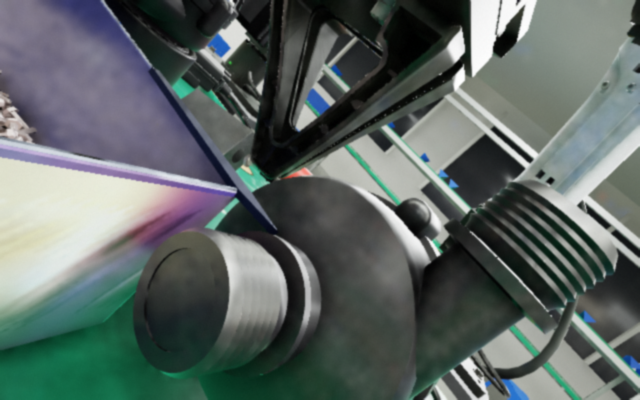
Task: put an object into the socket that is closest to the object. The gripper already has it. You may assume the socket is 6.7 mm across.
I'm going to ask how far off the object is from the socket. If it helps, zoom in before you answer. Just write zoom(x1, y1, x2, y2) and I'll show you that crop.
zoom(200, 100, 300, 200)
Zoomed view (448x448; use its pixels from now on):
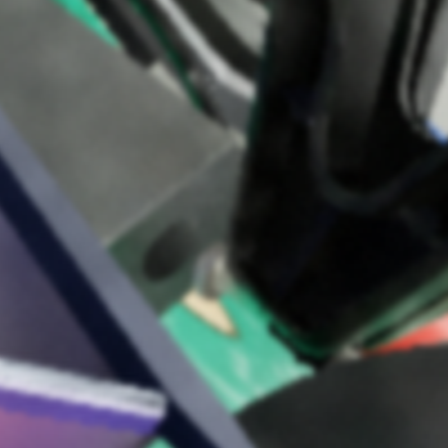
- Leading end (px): (206, 260)
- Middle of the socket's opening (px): (171, 250)
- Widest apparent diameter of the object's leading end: 67 px
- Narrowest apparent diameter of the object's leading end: 29 px
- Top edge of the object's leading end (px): (226, 233)
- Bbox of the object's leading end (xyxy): [182, 231, 228, 288]
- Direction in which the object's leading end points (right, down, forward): [-0.80, -0.57, 0.19]
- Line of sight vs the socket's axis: 61°
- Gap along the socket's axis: 4 mm
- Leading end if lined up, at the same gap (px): (201, 274)
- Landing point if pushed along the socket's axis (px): (175, 236)
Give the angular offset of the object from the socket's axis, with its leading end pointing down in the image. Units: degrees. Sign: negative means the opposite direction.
2
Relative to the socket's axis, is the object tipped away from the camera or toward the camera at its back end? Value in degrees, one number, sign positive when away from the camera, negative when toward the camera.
3
